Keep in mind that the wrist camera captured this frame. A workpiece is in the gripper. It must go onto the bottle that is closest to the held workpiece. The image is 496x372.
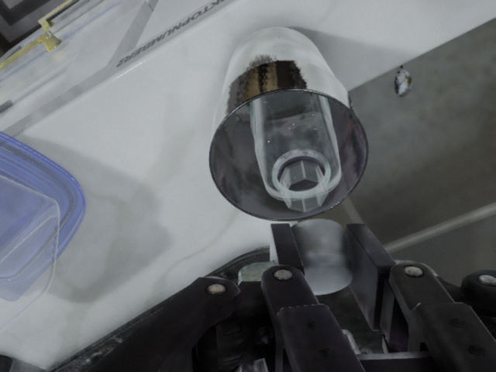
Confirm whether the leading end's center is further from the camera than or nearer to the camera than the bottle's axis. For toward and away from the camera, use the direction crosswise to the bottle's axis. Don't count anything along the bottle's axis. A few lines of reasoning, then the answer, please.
Leading end at x=313, y=235, bottle at x=304, y=195
Gap along the axis ≈ 14.8 mm
Pushed straight on, it lands at x=308, y=210
Its miss has a component of 15.6 px further from the camera
Scale that way ≈ 1.93 px/mm
Offset = 15.6 / 1.93 = 8.1 mm
Answer: further
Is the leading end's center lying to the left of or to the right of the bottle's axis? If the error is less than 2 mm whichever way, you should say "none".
none
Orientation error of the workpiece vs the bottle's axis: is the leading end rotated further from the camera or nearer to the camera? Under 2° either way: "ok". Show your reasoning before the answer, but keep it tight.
If it were straight, the workpiece would be seen about 44° from end-on
It's seen about 58° from end-on
Its rear end leans 58 - 44 = 14° further from the camera, so its leading end points nearer to the camera
Answer: nearer
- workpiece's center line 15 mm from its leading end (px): x=319, y=271
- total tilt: 14°
